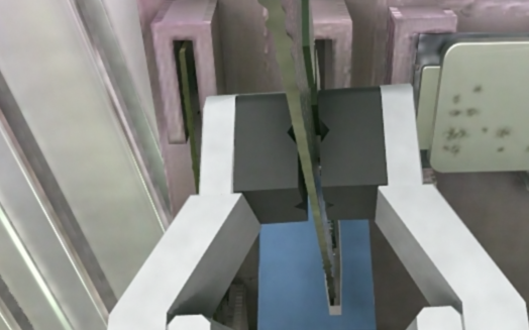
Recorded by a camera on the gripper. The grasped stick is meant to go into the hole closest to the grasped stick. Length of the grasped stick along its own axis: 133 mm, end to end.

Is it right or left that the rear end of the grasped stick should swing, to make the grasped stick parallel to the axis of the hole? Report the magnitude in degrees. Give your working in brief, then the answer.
Leading end at (331,241)
50 mm back along its center line: (318,159)
If it were straight, that would be at (342,155)
The difference has a component of 23.0 px left
At about 5.2 px/mm, that's 23.0 / 5.2 = 4.4 mm
Its rear end leans asin(4.4 / 50) = 5° that way, so its leading end points right
Final answer: right, 5°

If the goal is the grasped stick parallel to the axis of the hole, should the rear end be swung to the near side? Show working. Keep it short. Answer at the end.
If it were straight, the grasped stick would be seen about 19° from end-on
It's seen about 18° from end-on
Its rear end leans 19 - 18 = 1° to the near side, so its leading end points to the far side
Final answer: no

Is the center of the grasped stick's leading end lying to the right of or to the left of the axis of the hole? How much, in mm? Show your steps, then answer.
Leading end at (331,241), hole at (332,249)
Gap along the axis ≈ 5.6 mm
Pushed straight in, it lands at (330,248)
Its miss has a component of 2.0 px left
Scale that way ≈ 3.59 px/mm
Offset = 2.0 / 3.59 = 0.6 mm
Final answer: left, 0.6 mm

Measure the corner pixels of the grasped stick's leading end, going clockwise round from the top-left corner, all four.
(327,189), (331,189), (335,298), (331,298)

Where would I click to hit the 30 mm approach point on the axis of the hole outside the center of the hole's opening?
(338,207)
